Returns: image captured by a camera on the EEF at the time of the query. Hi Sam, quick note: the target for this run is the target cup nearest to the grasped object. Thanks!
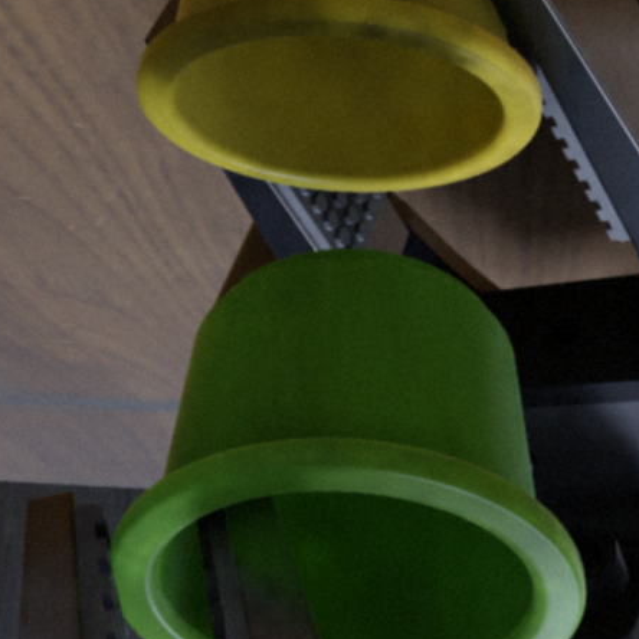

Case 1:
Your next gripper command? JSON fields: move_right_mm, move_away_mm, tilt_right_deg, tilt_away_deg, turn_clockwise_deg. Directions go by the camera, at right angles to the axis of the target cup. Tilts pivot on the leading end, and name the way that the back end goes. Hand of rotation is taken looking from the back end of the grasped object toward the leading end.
{"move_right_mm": -3.9, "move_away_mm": 0.1, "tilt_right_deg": 0, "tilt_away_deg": 24, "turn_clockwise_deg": 0}

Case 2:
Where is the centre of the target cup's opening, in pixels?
(335,116)

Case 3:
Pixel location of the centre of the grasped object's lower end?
(353,346)

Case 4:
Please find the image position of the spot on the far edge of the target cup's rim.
(333,180)

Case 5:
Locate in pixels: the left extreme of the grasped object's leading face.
(209,337)

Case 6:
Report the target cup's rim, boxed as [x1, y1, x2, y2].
[172, 37, 503, 180]

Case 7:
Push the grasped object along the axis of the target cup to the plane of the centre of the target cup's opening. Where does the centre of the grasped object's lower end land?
(364,118)

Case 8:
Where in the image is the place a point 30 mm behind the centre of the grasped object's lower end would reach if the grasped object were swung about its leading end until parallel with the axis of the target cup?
(341,600)
